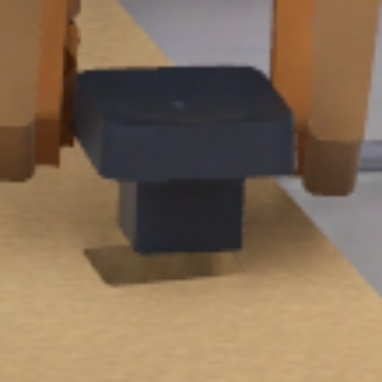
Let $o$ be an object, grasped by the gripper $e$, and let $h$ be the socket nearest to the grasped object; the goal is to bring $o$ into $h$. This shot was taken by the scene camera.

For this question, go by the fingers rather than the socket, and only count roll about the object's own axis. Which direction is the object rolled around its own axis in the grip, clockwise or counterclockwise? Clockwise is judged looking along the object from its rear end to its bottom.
Counterclockwise
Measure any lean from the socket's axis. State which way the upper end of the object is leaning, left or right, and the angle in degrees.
Right, 4 degrees
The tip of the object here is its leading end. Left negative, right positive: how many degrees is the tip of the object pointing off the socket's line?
-4°
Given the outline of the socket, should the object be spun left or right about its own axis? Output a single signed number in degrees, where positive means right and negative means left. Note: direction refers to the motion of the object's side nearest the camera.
1
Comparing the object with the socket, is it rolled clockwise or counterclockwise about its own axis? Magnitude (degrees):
1° clockwise
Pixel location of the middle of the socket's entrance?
[161, 261]
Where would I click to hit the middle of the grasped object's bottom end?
[179, 235]
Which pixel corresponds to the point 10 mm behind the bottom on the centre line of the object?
[183, 113]
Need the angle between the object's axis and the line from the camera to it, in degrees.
72
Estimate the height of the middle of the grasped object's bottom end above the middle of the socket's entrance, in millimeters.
2.6
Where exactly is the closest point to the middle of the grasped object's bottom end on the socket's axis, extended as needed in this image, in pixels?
[160, 229]
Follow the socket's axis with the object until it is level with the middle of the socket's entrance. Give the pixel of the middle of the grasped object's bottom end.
[180, 267]
